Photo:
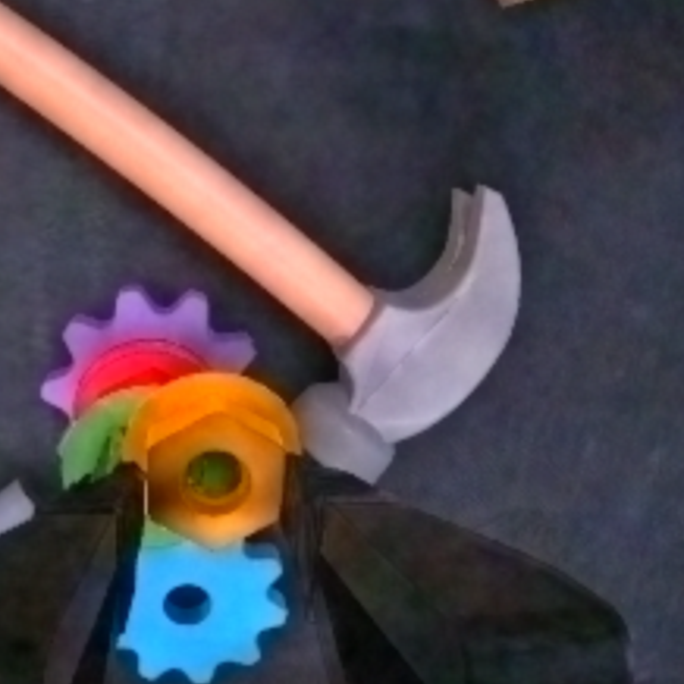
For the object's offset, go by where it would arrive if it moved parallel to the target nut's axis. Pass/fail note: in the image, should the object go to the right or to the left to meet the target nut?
To the left
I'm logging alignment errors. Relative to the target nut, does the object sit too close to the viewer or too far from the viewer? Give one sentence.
It sits too close to the viewer.
